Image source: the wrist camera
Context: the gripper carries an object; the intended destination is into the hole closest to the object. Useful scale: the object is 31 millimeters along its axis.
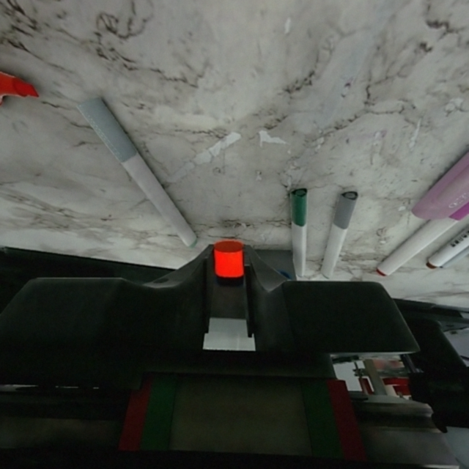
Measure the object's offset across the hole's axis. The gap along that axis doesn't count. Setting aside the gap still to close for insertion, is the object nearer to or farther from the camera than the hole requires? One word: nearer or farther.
farther
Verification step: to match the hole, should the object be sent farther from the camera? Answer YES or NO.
NO
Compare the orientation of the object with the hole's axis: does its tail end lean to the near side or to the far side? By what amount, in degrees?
far side, 7 degrees
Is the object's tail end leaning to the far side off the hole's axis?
yes
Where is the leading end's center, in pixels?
(230, 269)
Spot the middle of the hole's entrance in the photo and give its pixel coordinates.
(230, 277)
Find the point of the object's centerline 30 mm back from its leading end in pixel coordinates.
(228, 246)
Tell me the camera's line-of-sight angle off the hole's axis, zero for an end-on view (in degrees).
29 degrees
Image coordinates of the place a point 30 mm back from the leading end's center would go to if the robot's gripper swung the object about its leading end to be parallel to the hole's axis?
(228, 250)
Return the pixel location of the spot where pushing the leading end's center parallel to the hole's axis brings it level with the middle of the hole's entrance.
(230, 274)
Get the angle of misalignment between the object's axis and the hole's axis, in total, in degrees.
7 degrees
